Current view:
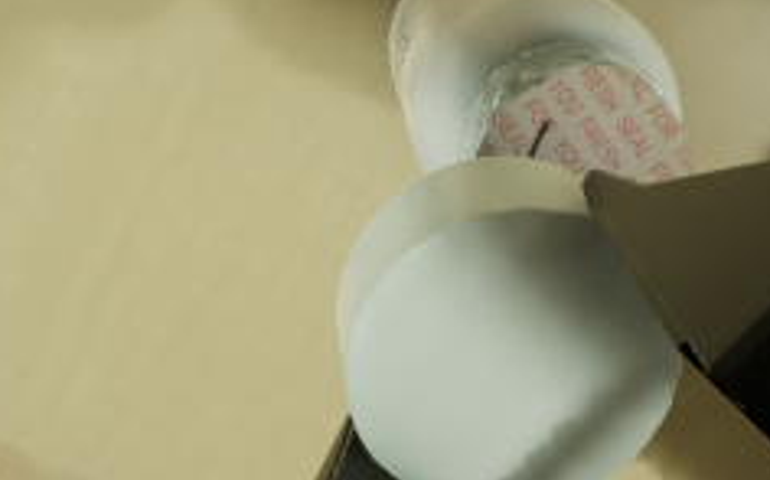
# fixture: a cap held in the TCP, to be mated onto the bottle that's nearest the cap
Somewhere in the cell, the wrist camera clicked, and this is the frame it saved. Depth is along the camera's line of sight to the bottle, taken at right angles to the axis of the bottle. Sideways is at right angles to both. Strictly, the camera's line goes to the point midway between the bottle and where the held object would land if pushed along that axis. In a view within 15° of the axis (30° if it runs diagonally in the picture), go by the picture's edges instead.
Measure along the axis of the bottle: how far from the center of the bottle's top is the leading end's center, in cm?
2.27 cm
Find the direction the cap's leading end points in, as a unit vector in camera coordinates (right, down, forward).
[-0.12, -0.24, 0.96]
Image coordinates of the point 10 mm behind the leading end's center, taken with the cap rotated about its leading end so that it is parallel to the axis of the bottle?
(506, 338)
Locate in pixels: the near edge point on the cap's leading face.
(425, 173)
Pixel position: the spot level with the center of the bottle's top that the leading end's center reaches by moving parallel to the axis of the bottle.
(469, 232)
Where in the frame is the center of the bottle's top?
(587, 177)
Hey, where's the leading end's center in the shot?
(493, 301)
